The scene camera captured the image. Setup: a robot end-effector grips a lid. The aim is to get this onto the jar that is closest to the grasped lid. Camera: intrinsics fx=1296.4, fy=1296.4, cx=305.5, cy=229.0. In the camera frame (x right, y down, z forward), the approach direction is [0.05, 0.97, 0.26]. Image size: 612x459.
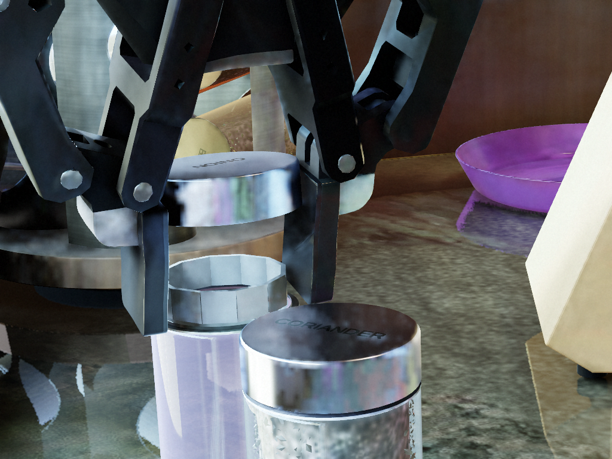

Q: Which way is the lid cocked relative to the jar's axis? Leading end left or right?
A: Right
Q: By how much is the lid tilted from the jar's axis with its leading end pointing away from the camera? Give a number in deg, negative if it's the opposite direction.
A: -2.6
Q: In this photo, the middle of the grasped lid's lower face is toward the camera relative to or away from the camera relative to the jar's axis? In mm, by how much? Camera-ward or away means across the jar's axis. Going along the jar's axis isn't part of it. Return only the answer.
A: Toward, 9 mm
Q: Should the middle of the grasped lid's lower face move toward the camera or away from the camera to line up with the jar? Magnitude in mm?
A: Away, 9 mm
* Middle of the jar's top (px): x=221, y=272
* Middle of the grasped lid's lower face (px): x=223, y=209
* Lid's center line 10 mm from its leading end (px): x=220, y=173
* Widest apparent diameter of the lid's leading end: 158 px
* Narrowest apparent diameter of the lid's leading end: 31 px
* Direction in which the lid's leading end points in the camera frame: [0.07, 0.97, 0.21]
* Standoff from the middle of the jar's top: 21 mm
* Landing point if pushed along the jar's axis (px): x=228, y=281
